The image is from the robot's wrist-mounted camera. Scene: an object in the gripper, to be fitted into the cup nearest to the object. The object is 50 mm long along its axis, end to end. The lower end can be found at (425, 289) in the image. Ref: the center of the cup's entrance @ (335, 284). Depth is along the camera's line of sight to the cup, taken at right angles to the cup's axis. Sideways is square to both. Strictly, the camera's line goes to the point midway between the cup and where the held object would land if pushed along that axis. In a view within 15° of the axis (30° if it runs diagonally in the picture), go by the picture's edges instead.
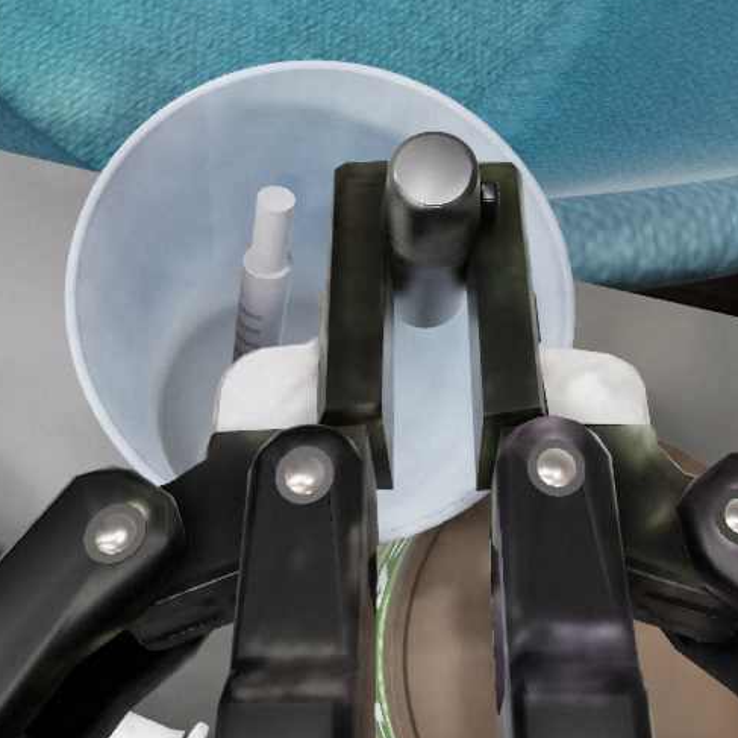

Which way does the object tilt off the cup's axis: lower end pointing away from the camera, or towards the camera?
Away
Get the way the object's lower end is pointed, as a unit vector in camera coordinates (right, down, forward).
[-0.05, 0.31, 0.95]
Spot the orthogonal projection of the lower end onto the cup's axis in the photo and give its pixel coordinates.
(358, 232)
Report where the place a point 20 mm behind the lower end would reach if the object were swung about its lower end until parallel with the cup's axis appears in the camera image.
(456, 245)
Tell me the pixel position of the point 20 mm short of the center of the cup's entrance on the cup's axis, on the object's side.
(351, 246)
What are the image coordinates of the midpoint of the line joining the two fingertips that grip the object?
(428, 203)
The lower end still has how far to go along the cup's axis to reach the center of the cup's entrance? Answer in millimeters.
26.5 mm
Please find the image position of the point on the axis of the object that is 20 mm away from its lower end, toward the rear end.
(427, 250)
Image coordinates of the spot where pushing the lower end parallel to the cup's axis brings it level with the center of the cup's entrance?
(393, 334)
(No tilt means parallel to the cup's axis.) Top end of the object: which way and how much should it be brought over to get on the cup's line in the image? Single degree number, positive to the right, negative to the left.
9°
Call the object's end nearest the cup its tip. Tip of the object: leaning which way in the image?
Right
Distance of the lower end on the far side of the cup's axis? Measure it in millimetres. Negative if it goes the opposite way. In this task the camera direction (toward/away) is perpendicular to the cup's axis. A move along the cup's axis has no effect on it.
-2.9
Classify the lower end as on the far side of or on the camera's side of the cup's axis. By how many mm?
2.9 mm to the camera's side
